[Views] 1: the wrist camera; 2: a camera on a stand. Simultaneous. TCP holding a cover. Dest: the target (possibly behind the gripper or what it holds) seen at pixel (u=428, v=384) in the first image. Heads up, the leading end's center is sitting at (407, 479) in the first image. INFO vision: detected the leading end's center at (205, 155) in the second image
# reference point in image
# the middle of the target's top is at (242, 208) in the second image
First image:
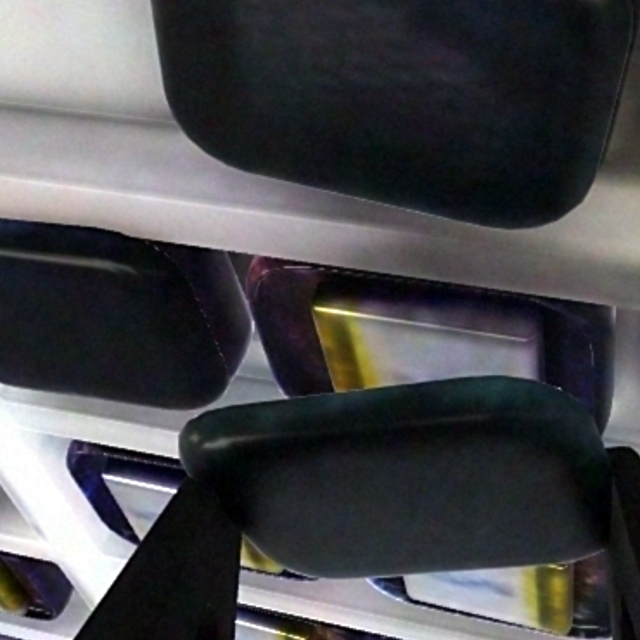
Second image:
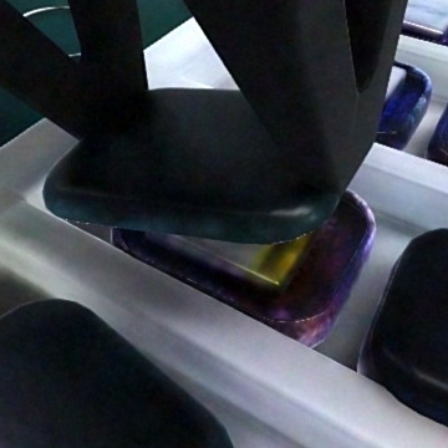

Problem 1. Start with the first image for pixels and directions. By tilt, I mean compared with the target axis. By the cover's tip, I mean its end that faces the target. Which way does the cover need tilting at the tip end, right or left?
Right
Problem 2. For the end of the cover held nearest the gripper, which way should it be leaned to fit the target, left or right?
left
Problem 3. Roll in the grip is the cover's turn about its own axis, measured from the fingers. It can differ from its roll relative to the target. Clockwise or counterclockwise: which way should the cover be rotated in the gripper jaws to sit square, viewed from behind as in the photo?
Clockwise
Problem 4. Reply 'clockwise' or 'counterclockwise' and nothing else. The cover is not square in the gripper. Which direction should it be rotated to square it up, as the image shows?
clockwise
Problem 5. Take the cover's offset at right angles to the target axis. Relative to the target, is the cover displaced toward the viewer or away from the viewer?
Toward the viewer
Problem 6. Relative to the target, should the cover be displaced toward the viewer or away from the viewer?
Away from the viewer
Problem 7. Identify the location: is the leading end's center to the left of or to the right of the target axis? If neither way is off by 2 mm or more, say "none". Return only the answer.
none
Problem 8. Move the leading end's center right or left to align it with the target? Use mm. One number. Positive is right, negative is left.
-1
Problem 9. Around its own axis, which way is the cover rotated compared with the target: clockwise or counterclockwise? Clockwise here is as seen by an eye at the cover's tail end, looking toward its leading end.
Counterclockwise
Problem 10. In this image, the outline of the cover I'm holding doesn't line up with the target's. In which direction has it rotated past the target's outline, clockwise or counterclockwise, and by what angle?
Counterclockwise, 12°.
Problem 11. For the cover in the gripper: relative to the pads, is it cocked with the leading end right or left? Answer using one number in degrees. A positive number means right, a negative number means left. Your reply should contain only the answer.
4
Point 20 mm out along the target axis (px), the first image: (388, 528)
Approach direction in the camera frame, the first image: [0.24, -0.68, 0.69]
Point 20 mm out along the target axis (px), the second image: (245, 123)
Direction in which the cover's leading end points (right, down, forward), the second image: [0.12, 0.77, 0.62]
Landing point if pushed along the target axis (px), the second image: (208, 230)
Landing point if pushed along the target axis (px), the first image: (443, 350)
